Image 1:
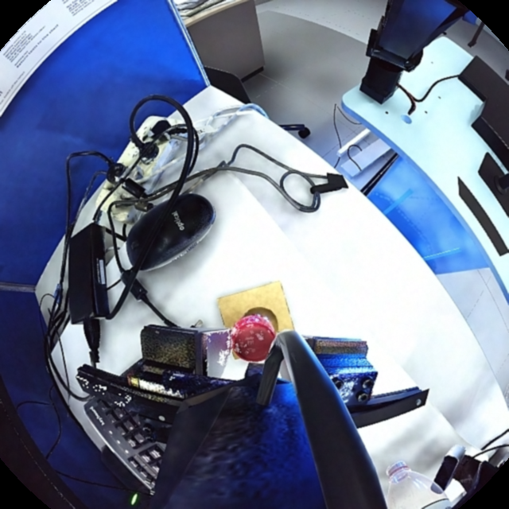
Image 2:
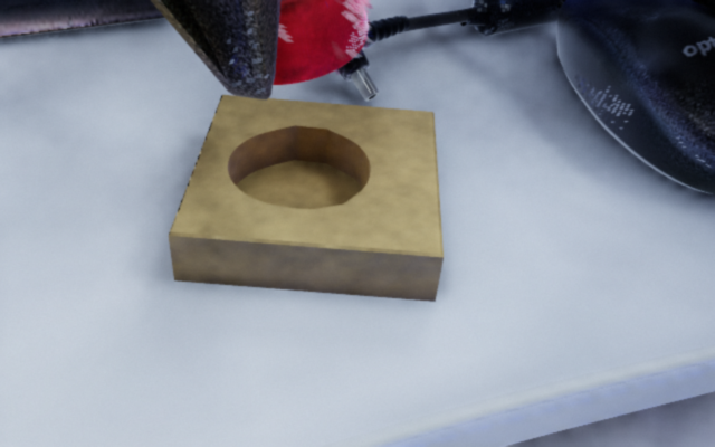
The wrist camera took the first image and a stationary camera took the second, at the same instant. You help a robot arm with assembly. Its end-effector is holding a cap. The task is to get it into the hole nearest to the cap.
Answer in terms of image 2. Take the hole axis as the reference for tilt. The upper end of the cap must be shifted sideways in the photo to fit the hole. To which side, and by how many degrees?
Right, 13°

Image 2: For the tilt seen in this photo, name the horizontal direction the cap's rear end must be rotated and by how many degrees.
Right, 13°

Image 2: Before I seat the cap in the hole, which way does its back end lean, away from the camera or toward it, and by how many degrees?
Toward the camera, by 4 degrees.
